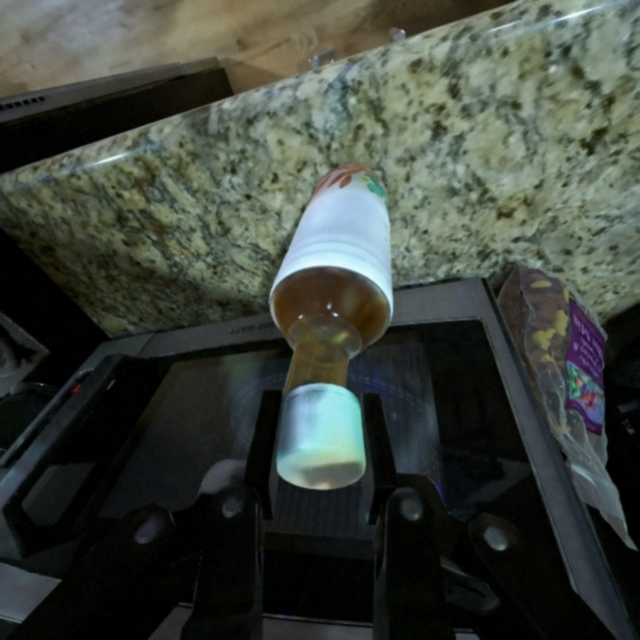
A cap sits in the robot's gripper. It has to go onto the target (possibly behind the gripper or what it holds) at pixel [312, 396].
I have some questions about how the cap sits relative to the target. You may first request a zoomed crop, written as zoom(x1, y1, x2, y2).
zoom(270, 360, 430, 520)
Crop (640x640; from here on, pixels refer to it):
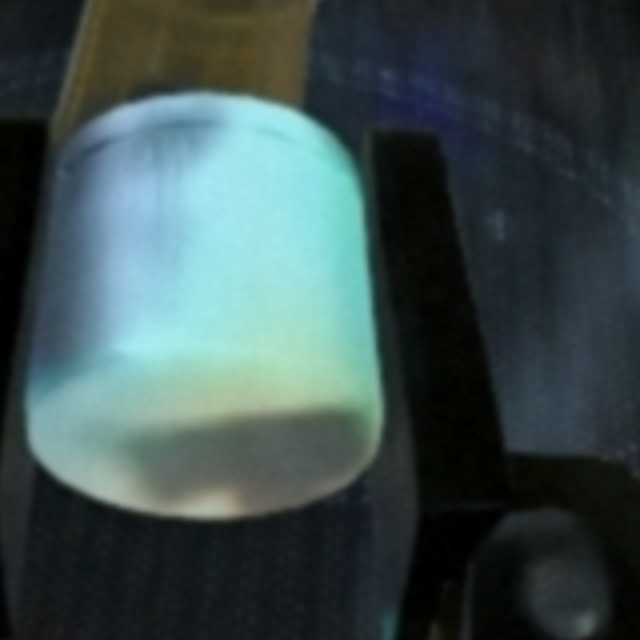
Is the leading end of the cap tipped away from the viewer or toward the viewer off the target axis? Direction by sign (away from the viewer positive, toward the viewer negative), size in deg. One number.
5
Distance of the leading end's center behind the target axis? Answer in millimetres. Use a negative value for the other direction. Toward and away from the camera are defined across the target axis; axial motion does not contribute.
-1
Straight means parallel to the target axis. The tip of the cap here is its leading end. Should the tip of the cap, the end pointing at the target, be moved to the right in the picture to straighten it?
Yes
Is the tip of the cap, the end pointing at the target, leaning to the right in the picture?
No
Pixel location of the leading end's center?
x=205, y=192
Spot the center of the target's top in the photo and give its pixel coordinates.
x=171, y=147
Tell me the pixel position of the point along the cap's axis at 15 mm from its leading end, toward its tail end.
x=202, y=338
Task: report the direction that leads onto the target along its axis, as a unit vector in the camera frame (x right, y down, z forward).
[0.14, -0.68, 0.72]
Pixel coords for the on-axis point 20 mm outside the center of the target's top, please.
x=136, y=340
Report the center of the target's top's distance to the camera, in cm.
12.9 cm
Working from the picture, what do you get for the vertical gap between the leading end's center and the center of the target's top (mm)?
5
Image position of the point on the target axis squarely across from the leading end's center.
x=163, y=191
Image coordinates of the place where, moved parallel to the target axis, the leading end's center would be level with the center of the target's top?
x=212, y=149
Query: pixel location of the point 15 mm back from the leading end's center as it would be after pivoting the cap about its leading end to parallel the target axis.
x=182, y=342
